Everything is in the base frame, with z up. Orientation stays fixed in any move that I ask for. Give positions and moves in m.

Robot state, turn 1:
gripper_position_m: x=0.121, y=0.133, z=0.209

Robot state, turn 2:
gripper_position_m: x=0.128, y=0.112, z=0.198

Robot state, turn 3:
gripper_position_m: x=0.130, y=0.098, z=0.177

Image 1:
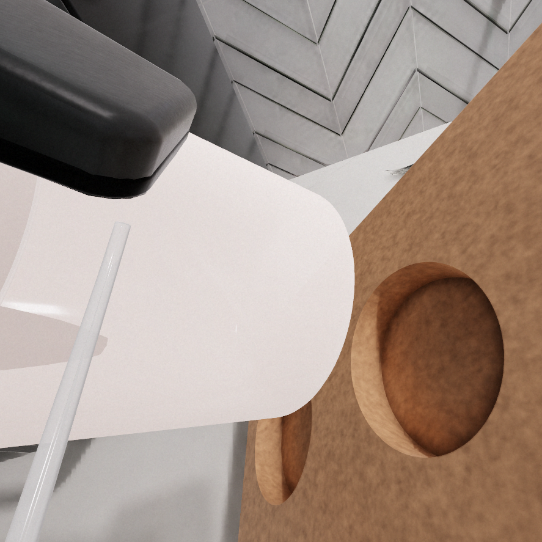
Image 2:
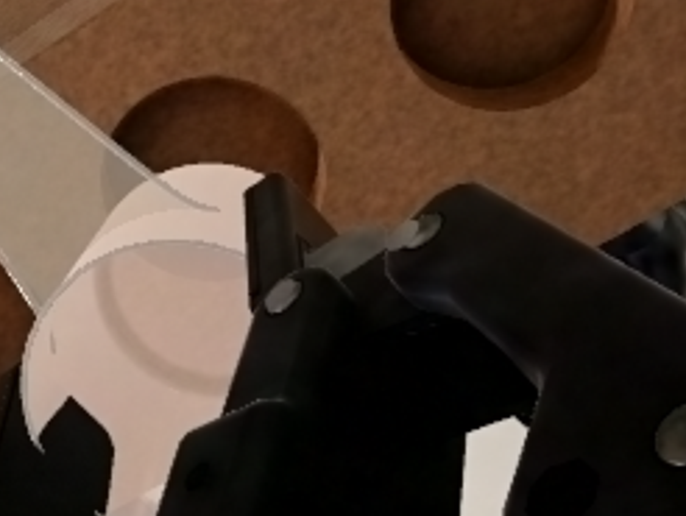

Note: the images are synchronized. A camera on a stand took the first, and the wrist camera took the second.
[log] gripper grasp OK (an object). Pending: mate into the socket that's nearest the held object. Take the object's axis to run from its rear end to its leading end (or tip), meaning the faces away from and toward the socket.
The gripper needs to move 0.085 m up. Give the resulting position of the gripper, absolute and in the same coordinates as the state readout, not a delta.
x=0.130, y=0.098, z=0.262
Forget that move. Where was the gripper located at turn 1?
x=0.121, y=0.133, z=0.209
